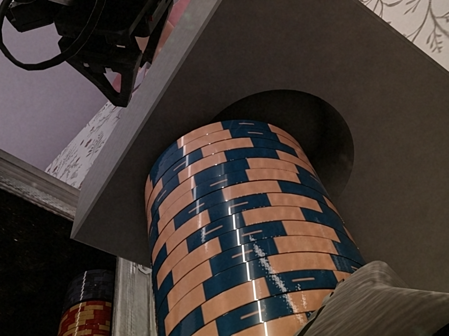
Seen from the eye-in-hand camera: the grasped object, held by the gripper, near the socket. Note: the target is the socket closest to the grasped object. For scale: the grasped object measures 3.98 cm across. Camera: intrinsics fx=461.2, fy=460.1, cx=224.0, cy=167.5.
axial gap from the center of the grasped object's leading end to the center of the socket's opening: 0.0033 m
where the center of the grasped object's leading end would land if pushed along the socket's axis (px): (227, 183)

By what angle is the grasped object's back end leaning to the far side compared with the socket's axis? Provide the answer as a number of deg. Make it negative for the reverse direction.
8.4

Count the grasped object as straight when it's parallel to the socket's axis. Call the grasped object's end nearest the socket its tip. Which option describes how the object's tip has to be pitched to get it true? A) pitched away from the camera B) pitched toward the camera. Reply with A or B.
A
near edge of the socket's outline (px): (247, 95)
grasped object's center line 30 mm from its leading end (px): (260, 293)
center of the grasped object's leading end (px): (229, 190)
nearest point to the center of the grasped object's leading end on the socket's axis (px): (276, 176)
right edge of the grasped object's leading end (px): (307, 161)
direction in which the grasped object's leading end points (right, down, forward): [-0.19, -0.61, 0.77]
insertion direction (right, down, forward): [-0.15, -0.50, 0.86]
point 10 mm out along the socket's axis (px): (283, 191)
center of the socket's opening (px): (273, 169)
